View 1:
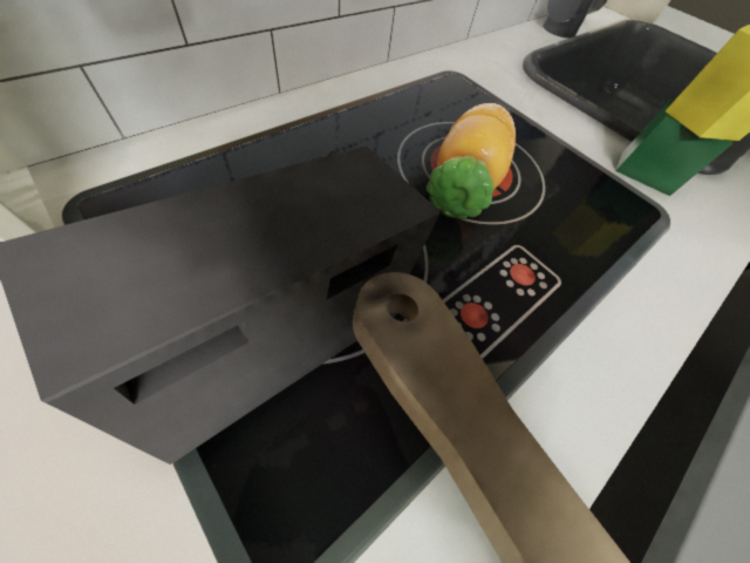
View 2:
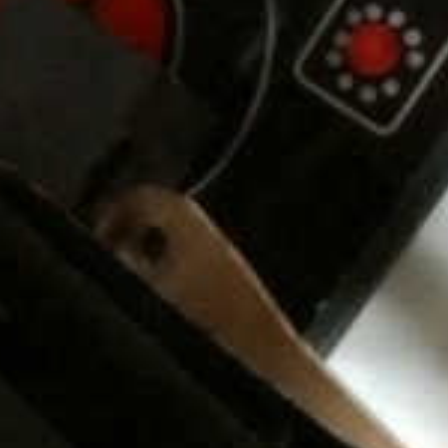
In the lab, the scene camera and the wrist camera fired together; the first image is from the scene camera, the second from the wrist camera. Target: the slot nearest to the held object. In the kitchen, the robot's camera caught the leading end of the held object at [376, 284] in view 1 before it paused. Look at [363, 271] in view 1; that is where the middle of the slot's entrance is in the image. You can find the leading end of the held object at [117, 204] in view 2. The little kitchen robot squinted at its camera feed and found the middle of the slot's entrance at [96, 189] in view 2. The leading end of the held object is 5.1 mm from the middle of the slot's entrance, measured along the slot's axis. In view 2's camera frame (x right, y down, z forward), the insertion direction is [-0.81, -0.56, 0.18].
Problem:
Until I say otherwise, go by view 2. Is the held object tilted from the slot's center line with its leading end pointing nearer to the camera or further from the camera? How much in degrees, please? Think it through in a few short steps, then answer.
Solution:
If it were straight, the held object would be seen about 74° from end-on
It's seen about 73° from end-on
Its back end leans 74 - 73 = 1° nearer to the camera, so its leading end points further from the camera
Final answer: 1° further
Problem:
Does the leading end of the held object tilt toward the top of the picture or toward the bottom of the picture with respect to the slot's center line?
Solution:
up
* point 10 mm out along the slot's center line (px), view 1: [388, 299]
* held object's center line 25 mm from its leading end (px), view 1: [434, 371]
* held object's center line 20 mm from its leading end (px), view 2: [189, 283]
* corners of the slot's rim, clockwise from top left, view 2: [122, 138], [136, 144], [72, 237], [53, 236]
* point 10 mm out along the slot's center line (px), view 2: [138, 220]
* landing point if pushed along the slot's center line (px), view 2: [96, 188]
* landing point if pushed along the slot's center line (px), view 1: [364, 269]
